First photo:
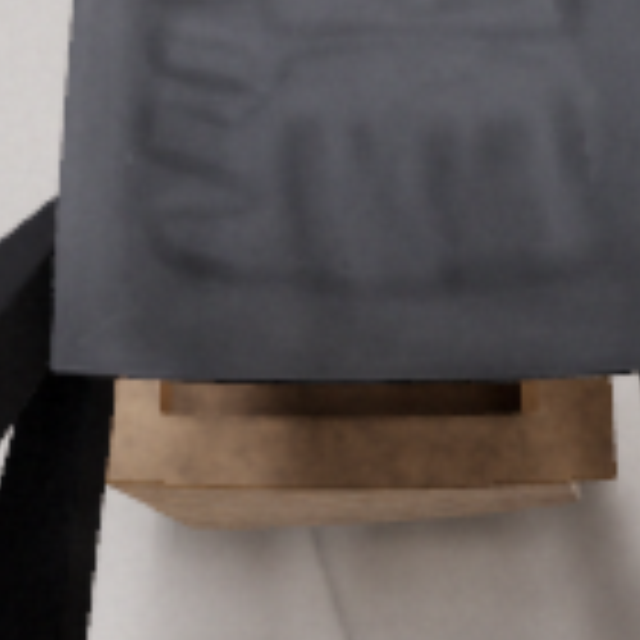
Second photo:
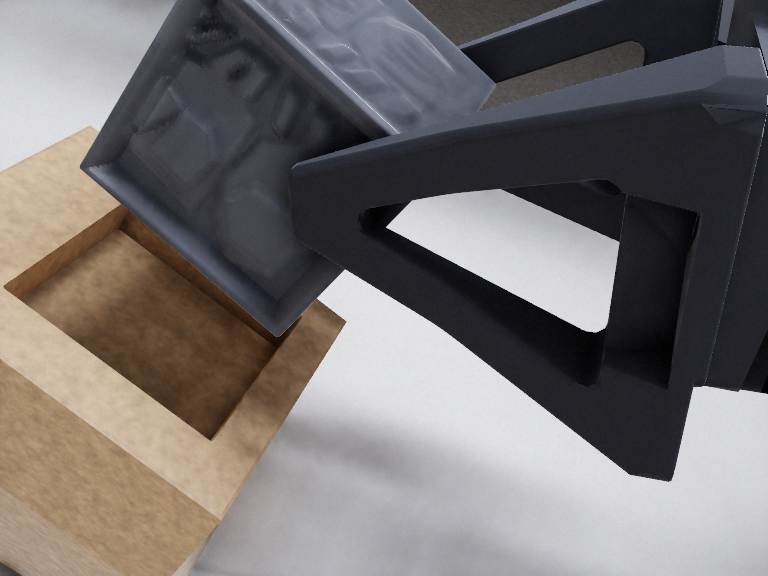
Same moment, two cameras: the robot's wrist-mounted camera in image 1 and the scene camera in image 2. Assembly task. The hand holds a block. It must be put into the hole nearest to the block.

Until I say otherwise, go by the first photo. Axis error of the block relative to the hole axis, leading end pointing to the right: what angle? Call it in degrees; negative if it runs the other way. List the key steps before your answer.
Leading end at [375, 178]
50 mm back along its center line: [373, 76]
If it were straight, that would be at [403, 34]
The difference has a component of 30.7 px to the left
At about 11.28 px/mm, that's 30.7 / 11.28 = 2.7 mm
Its rear end leans asin(2.7 / 50) = 3° that way, so its leading end points to the right
Answer: 3
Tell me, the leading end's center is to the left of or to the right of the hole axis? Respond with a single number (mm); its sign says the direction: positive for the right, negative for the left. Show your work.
Leading end at [375, 178], hole at [348, 237]
Gap along the axis ≈ 34.9 mm
Pushed straight in, it lands at [364, 235]
Its miss has a component of 16.7 px to the right
Scale that way ≈ 6.36 px/mm
Offset = 16.7 / 6.36 = 2.6 mm
Answer: 2.6
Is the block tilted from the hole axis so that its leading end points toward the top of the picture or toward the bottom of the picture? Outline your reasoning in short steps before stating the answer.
Leading end at [375, 178]
50 mm back along its center line: [373, 76]
If it were straight, that would be at [403, 34]
The difference has a component of 41.4 px toward the bottom of the picture
At about 10.5 px/mm, that's 41.4 / 10.5 = 3.9 mm
Its rear end leans asin(3.9 / 50) = 4° that way, so its leading end points toward the top of the picture
Answer: Up
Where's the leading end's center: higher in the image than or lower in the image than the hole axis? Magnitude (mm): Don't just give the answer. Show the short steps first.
Leading end at [375, 178], hole at [348, 237]
Gap along the axis ≈ 34.9 mm
Pushed straight in, it lands at [364, 235]
Its miss has a component of 2.5 px toward the top of the picture
Scale that way ≈ 6.12 px/mm
Offset = 2.5 / 6.12 = 0.4 mm
Answer: Higher, 0.4 mm
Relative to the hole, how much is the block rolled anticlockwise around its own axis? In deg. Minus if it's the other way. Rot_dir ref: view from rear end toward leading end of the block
0
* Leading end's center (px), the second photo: [237, 202]
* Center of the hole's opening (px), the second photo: [171, 303]
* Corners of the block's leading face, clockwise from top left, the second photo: [76, 167], [205, 89], [361, 228], [277, 339]
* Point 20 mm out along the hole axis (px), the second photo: [205, 250]
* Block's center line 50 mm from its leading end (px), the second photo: [361, 44]
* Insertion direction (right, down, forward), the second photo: [-0.55, 0.64, 0.53]
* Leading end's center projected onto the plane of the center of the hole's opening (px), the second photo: [175, 297]
